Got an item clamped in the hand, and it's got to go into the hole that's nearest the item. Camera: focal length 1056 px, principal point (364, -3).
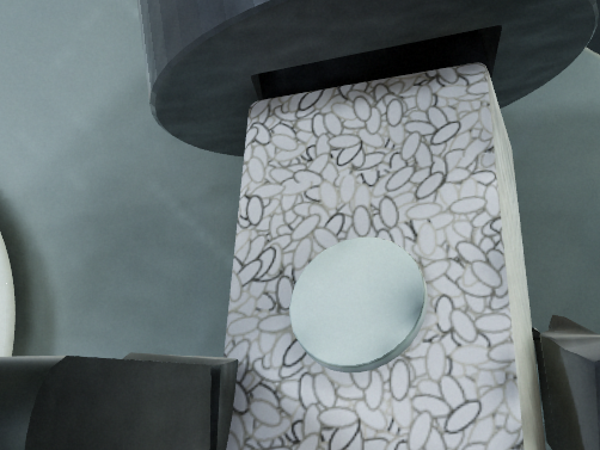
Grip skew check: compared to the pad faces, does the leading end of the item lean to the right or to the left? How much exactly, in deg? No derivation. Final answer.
0 degrees
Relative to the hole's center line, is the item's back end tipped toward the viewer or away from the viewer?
toward
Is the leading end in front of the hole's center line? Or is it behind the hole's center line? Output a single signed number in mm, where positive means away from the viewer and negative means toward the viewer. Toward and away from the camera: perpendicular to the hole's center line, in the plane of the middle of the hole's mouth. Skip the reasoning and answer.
3
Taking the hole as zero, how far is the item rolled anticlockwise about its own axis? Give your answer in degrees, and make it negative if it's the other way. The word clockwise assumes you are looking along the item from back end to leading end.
12
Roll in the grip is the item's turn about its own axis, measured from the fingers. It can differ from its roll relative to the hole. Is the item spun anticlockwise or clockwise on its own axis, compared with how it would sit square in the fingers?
anticlockwise
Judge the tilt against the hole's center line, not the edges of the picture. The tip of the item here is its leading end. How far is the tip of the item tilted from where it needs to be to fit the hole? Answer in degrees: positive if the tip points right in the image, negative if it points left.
+10°
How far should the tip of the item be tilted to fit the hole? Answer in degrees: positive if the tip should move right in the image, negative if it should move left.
-10°
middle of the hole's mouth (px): (378, 77)
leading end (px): (382, 122)
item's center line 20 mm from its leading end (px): (383, 232)
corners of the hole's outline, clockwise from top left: (250, 75), (502, 24), (491, 80), (267, 125)
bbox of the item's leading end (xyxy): [248, 58, 511, 177]
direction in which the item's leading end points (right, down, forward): [0.00, -0.72, 0.70]
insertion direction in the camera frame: [-0.20, -0.88, 0.44]
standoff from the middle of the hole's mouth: 6 mm
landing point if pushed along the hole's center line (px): (374, 85)
